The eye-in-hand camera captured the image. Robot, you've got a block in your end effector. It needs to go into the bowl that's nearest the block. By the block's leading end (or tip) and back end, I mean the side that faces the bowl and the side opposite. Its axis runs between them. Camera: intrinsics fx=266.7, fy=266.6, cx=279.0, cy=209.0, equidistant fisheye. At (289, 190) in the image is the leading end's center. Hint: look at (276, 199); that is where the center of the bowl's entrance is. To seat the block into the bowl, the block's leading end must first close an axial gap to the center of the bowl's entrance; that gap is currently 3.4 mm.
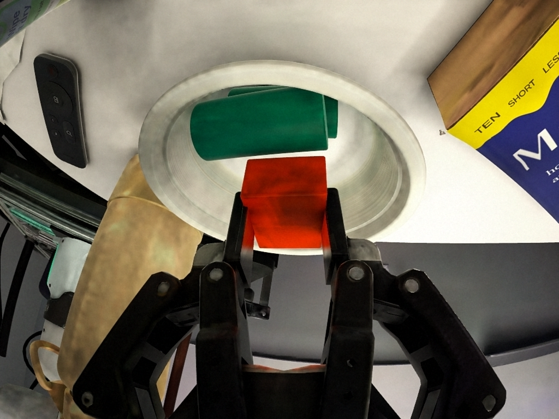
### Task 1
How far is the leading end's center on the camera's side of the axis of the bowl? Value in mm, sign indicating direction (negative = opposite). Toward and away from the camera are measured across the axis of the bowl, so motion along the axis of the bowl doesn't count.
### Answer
14

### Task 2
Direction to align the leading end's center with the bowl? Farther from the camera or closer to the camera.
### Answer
farther

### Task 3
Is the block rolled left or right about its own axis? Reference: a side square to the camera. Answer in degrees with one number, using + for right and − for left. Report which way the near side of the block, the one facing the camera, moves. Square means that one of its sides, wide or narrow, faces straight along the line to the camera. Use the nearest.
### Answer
-5

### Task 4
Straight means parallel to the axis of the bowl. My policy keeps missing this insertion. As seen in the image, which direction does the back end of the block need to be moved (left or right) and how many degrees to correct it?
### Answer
Left, 4 degrees

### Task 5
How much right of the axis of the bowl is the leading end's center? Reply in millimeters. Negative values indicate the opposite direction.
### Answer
6

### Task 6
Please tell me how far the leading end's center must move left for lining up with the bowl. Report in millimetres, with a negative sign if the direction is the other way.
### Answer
6

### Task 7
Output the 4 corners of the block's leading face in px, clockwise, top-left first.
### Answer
(246, 156), (325, 155), (321, 217), (262, 216)

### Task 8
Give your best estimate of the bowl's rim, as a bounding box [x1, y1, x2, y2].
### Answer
[152, 85, 408, 251]

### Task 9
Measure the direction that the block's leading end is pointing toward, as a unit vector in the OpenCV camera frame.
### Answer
[0.06, -0.84, 0.53]

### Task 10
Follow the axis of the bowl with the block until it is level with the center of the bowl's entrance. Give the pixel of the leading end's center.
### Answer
(289, 185)
